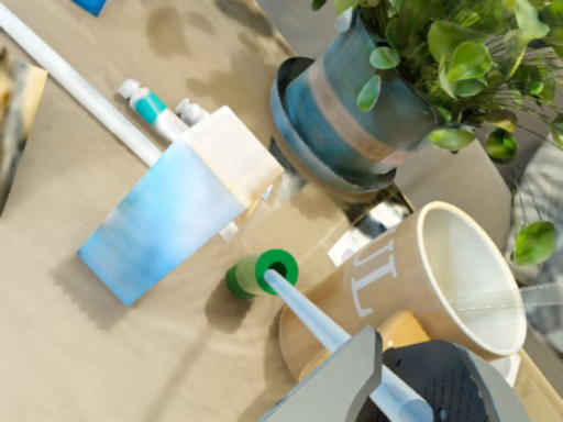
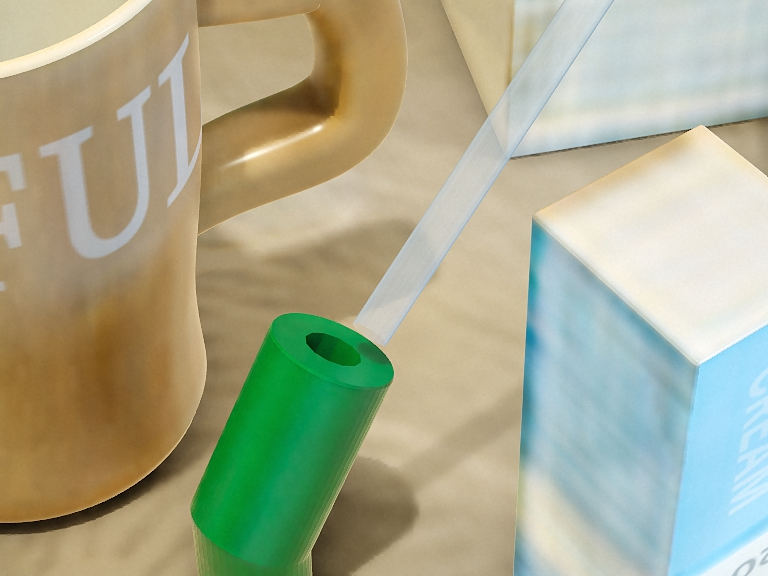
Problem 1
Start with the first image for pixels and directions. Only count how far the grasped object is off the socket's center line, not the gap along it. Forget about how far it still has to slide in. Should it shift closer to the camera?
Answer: No

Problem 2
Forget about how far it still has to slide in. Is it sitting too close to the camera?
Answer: Yes

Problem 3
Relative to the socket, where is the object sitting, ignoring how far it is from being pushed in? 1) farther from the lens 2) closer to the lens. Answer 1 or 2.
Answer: 2

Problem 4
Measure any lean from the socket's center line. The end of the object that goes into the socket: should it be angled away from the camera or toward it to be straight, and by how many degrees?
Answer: Toward the camera, 10°

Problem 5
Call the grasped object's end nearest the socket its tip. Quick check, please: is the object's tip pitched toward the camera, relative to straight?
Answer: No

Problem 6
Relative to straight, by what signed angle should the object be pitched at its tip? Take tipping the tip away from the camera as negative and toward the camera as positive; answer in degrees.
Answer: +10°

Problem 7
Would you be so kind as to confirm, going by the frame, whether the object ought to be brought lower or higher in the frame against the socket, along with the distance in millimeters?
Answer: Higher, 2 mm

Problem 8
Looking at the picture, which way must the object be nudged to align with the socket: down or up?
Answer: Up

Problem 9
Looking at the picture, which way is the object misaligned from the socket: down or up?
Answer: Down

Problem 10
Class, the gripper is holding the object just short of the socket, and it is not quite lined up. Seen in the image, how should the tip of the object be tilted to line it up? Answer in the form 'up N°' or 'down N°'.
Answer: down 9°

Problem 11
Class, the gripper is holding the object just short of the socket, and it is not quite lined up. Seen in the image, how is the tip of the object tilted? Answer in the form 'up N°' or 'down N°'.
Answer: up 9°

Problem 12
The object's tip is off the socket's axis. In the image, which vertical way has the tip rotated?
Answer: Up
